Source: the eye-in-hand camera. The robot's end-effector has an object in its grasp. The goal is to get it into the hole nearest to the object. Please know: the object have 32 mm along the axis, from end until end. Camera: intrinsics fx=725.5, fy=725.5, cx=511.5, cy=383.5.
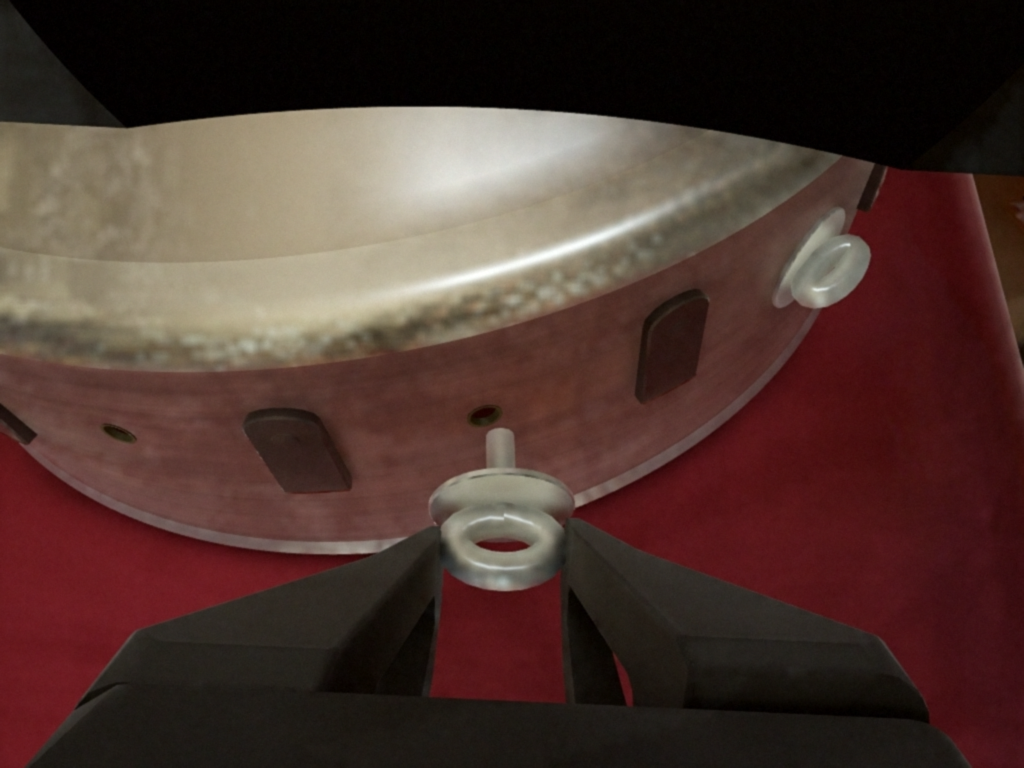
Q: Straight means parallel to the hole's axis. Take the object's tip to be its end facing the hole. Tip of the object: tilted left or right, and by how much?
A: Right by 12°
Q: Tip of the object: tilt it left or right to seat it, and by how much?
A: Left by 12°
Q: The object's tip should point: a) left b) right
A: a
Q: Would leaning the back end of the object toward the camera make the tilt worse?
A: Yes
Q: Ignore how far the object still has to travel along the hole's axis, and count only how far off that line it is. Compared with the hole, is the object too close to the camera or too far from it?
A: Too close
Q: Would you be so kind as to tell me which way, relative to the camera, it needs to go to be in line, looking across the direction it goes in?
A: Away from the camera
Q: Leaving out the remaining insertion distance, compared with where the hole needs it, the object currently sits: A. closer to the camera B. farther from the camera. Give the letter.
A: A
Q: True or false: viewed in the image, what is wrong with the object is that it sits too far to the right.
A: True
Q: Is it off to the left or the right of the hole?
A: right
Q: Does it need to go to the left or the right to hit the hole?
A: left
